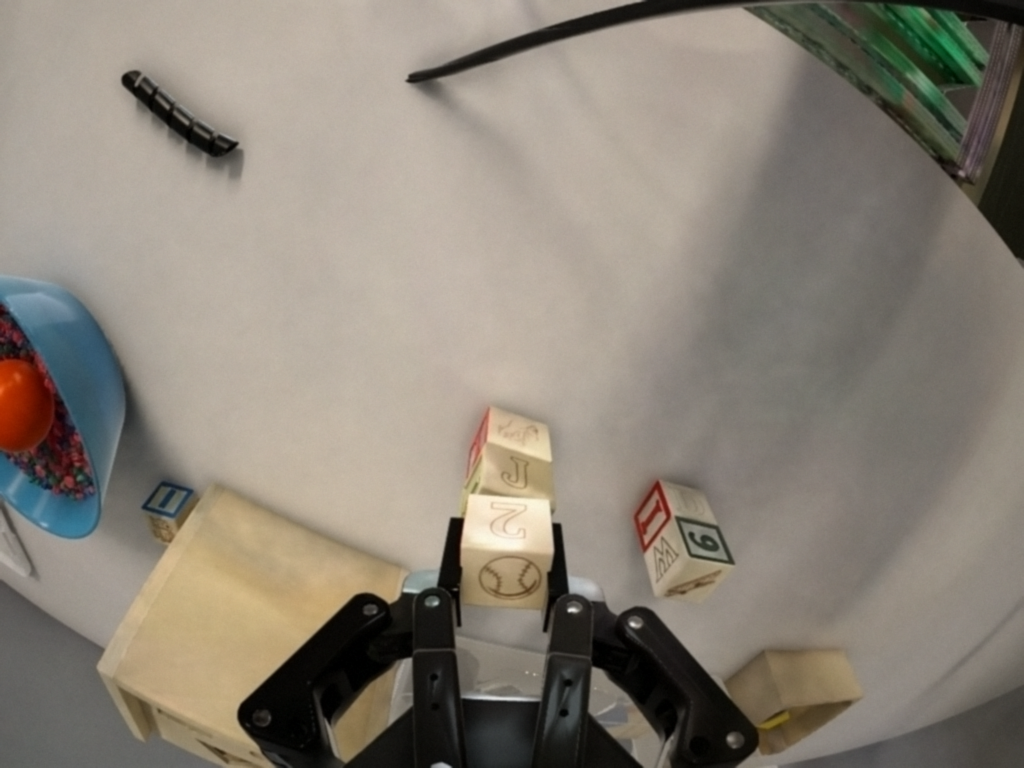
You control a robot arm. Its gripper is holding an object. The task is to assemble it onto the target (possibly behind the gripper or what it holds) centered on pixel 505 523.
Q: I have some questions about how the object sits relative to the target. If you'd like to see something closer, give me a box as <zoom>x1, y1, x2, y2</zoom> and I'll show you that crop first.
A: <zoom>400, 420, 600, 620</zoom>
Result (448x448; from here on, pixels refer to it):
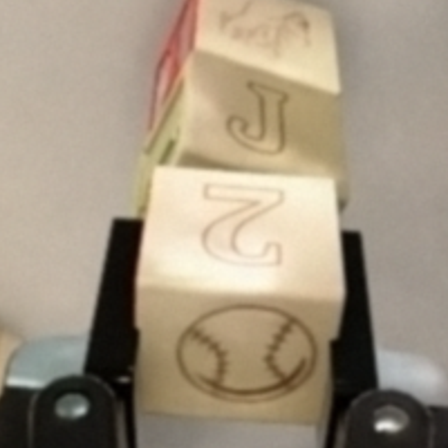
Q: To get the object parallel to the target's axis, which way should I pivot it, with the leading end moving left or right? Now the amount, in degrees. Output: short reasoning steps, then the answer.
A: Leading end at (238, 238)
30 mm back along its center line: (233, 360)
If it were straight, that would be at (235, 374)
The difference has a component of 2.4 px left
At about 6.62 px/mm, that's 2.4 / 6.62 = 0.4 mm
Its rear end leans asin(0.4 / 30) = 1° that way, so its leading end points right
Final answer: left, 1 degree
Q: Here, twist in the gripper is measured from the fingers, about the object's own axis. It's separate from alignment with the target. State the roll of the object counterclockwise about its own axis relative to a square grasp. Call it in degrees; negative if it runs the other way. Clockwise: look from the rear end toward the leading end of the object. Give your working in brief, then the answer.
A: Across its leading end, its midline runs from (150, 231) to (325, 244)
Square in the fingers, that would run from (150, 233) to (325, 242)
So it's rolled about 2° clockwise
Final answer: -2
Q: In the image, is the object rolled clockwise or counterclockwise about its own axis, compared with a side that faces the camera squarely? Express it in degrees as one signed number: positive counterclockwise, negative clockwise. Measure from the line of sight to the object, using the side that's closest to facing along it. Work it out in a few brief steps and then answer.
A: Across its leading end, its midline runs from (150, 231) to (325, 244)
Square to the camera, that would run from (150, 234) to (325, 241)
So it's rolled about 3° clockwise
Final answer: -3
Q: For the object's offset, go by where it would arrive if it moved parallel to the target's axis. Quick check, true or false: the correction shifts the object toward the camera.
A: False
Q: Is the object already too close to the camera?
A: Yes
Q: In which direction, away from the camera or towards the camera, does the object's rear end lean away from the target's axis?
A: towards
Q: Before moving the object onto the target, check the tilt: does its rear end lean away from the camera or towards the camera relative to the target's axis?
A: towards
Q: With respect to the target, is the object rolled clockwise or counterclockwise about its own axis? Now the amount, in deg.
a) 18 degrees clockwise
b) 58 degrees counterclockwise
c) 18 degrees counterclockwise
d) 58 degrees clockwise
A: c
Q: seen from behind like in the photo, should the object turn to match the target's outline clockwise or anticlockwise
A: clockwise
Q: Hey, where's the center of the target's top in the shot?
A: (235, 231)
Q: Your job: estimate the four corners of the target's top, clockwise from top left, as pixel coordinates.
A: (183, 146), (352, 199), (281, 305), (124, 259)
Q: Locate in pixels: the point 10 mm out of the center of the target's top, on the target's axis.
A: (234, 272)
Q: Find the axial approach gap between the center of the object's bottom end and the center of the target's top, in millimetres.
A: 3.9 mm
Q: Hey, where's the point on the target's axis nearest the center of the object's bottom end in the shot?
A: (235, 247)
